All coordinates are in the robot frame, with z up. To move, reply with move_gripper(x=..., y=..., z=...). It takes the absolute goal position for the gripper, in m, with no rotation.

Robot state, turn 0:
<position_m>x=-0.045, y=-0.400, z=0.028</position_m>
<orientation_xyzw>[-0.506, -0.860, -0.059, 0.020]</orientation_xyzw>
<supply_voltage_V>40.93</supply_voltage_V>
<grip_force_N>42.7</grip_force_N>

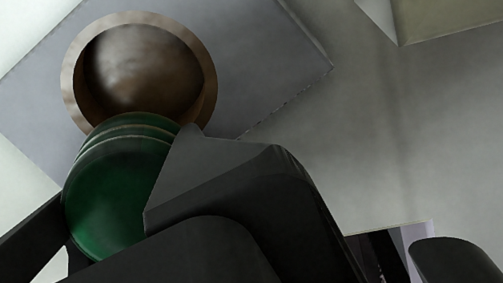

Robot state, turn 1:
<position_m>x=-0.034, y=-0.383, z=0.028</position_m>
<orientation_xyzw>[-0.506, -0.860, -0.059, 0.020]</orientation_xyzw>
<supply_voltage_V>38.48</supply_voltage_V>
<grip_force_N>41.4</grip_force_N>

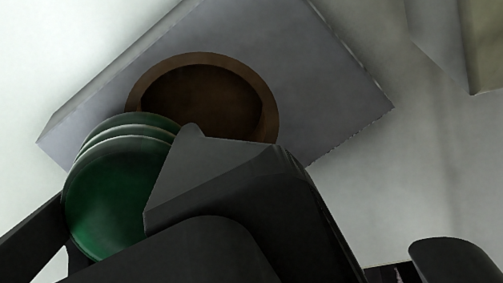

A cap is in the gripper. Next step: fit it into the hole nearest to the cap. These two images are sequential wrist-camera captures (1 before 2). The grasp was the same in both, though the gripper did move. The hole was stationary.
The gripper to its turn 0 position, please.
move_gripper(x=-0.045, y=-0.400, z=0.028)
